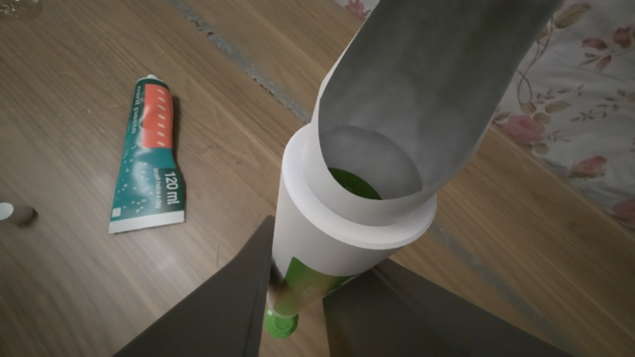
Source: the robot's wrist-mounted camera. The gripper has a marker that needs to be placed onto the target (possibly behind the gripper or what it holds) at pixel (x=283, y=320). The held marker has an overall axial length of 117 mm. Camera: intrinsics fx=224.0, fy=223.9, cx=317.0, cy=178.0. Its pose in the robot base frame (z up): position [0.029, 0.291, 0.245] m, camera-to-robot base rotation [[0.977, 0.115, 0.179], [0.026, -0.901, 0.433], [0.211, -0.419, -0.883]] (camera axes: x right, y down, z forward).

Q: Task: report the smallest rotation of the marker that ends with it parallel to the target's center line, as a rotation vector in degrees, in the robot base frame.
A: [10, 1, 0]

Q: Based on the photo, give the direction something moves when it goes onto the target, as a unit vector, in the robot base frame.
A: [0.00, 0.00, -1.00]

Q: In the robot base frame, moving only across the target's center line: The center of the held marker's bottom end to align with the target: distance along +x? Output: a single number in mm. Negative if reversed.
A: 0.6

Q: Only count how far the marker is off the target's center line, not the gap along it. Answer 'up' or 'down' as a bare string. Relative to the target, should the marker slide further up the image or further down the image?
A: down

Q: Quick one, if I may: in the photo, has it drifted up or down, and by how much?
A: Up, 10.9 mm

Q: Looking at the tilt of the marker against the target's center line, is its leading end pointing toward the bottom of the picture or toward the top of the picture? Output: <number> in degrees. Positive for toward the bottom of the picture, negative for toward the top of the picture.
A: 10.0

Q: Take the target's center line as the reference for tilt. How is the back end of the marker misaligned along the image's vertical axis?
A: Tilted up

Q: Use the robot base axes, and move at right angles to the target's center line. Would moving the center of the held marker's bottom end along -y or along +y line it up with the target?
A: -y

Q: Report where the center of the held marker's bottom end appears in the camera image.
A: (286, 295)

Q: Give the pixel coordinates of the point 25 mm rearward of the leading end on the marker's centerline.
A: (293, 284)

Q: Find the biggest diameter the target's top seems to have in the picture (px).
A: 27 px

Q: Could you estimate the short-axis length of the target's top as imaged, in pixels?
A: 22 px

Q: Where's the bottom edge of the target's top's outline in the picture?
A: (282, 334)

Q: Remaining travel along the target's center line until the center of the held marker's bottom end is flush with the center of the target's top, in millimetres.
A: Hard to tell from nearly end-on: roughly 8 to 21 mm. A look from the side would settle it.

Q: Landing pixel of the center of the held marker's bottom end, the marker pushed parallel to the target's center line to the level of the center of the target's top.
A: (284, 294)
